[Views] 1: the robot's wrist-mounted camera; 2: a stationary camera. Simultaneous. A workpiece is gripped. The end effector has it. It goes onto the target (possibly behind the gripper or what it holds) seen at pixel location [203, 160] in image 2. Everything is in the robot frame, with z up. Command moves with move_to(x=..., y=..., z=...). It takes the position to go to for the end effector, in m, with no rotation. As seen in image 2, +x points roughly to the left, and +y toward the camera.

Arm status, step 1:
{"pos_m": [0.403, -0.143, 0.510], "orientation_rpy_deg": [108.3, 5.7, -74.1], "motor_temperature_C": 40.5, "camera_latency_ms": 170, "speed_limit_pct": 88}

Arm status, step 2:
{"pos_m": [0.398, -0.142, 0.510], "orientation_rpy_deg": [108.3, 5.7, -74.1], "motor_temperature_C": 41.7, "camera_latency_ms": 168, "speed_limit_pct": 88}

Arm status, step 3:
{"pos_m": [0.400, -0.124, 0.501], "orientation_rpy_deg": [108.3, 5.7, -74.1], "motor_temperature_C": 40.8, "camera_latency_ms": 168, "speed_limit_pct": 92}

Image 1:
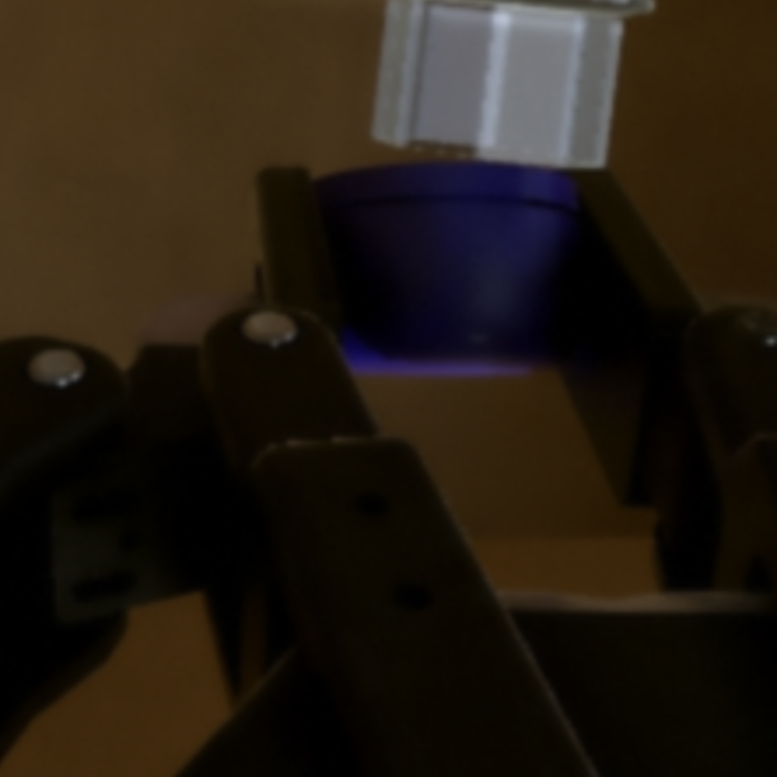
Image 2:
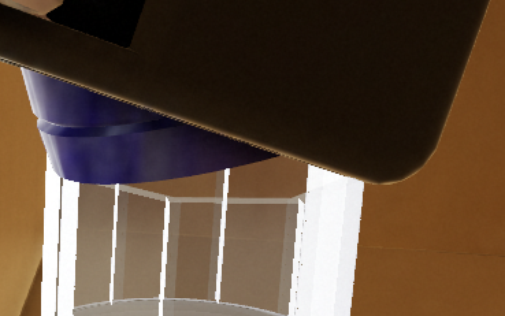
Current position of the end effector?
[0.400, -0.124, 0.501]
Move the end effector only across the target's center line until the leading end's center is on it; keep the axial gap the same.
move_to(x=0.403, y=-0.128, z=0.501)
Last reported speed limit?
92%
